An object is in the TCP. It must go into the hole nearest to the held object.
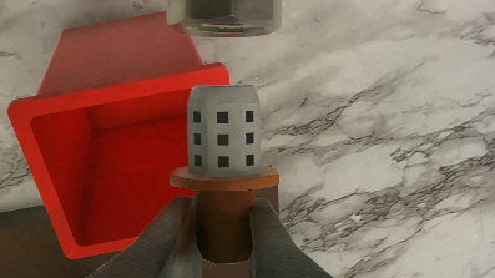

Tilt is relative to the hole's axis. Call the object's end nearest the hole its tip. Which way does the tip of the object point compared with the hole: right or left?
Left

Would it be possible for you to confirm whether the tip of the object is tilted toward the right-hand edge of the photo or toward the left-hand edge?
It is tilted toward the left-hand edge.

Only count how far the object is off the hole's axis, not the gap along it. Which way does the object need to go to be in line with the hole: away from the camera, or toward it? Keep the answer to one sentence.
It needs to go away from the camera.

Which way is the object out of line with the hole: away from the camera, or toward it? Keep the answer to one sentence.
It is out of line toward the camera.

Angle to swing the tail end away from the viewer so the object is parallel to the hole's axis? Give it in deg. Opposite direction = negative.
-4
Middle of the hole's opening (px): [224, 30]
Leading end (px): [223, 85]
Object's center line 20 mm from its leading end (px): [224, 169]
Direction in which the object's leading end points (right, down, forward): [-0.02, -0.99, -0.15]
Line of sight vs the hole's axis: 81°
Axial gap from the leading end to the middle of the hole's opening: 13.4 mm
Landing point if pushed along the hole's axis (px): [224, 27]
